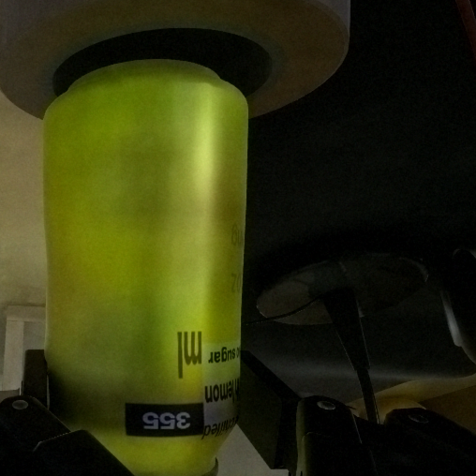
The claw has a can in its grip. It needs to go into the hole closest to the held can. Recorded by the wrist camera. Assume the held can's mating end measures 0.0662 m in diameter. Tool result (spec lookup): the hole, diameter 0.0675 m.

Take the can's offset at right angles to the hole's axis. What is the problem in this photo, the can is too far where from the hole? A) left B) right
A

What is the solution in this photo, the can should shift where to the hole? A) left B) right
B

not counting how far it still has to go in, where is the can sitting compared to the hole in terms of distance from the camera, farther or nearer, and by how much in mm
farther, 5.5 mm

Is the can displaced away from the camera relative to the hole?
Yes

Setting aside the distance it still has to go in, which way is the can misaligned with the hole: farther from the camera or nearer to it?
Farther
